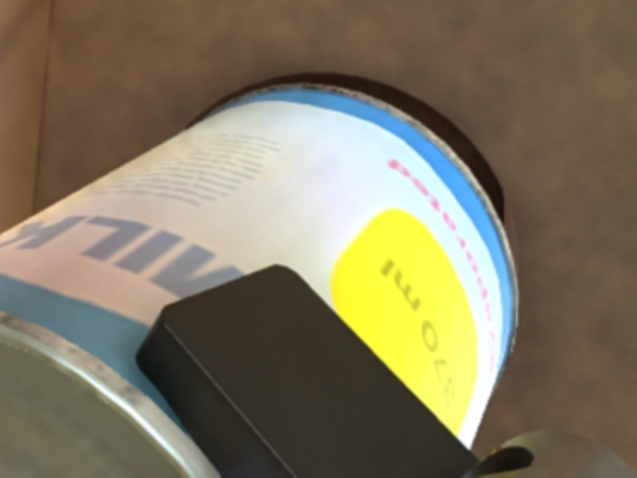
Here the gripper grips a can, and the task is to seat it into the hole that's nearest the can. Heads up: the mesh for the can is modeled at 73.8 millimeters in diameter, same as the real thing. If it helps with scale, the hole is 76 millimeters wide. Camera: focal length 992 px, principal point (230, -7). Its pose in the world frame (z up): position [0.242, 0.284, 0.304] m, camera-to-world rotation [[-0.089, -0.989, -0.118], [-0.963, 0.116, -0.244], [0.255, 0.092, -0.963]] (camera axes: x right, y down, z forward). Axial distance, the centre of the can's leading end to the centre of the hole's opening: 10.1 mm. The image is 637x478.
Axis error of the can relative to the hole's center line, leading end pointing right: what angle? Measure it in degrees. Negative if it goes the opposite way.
15.1
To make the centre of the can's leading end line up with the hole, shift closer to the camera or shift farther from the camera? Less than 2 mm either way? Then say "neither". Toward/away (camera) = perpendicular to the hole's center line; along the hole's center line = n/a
neither
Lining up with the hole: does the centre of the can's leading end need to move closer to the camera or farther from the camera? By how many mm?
Farther, 1 mm
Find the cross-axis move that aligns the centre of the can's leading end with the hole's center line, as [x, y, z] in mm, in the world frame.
[-1.3, 0.3, -0.2]
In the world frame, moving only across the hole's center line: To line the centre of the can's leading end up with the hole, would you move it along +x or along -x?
-x
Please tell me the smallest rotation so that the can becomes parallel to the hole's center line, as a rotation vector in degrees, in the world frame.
[15, -1, 1]
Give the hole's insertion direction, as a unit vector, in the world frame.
[0.02, -0.42, -0.91]
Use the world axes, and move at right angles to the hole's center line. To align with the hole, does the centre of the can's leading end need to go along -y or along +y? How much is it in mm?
0 mm
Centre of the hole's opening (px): (323, 257)
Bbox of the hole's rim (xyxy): [139, 72, 518, 430]
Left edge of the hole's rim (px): (141, 217)
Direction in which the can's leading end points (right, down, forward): [0.42, -0.14, 0.90]
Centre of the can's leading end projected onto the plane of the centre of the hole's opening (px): (324, 251)
